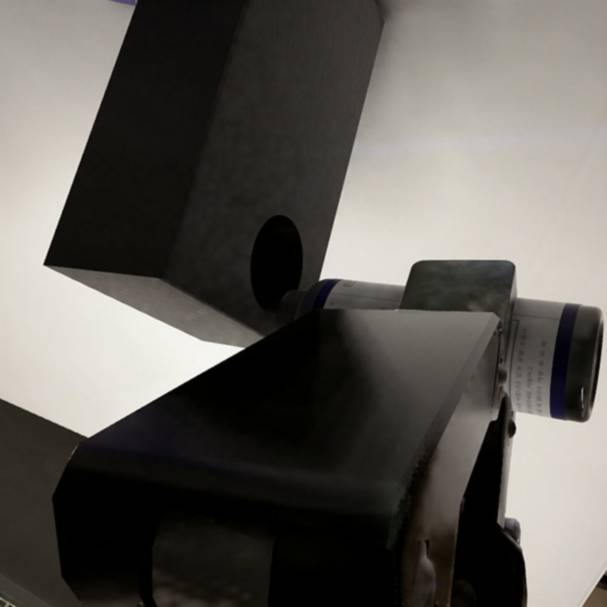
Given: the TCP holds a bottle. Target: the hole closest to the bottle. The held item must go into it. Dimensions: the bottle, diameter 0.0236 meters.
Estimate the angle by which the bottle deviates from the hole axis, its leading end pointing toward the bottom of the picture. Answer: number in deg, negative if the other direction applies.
0

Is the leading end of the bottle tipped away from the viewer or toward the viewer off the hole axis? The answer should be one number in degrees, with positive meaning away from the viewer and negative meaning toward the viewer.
-1

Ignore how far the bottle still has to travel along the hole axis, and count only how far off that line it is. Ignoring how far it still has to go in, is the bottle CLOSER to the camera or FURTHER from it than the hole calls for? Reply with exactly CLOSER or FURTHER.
FURTHER

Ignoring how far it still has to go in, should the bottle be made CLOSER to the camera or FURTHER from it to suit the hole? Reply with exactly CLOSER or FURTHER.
CLOSER
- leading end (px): (290, 321)
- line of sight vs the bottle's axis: 61°
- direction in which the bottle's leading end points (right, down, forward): [-0.88, -0.11, 0.47]
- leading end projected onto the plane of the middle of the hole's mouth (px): (274, 319)
